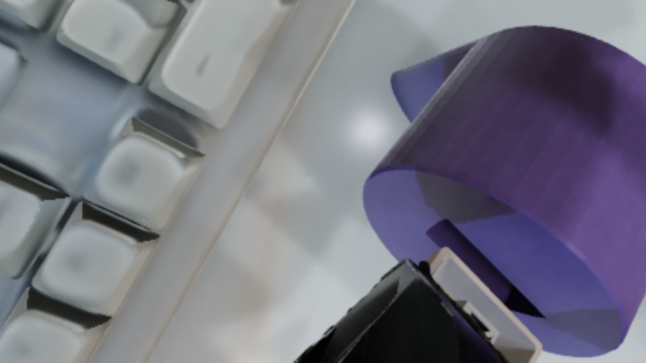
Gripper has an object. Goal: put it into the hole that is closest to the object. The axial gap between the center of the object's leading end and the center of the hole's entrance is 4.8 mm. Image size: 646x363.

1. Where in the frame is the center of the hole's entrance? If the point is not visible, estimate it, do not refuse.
[480, 270]

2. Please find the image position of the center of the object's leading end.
[478, 297]

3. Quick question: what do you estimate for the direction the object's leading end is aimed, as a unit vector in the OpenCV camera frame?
[0.53, -0.70, 0.48]

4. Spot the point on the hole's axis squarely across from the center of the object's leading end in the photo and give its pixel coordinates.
[465, 294]

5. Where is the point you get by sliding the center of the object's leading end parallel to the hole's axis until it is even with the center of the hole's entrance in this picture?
[493, 272]

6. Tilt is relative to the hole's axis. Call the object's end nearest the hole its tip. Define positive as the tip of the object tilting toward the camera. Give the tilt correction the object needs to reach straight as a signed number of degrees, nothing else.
3

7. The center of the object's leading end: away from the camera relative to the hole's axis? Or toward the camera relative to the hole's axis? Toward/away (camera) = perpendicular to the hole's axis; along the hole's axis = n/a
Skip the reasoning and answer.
toward

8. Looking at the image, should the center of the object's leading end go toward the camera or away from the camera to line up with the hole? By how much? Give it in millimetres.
2.2 mm away
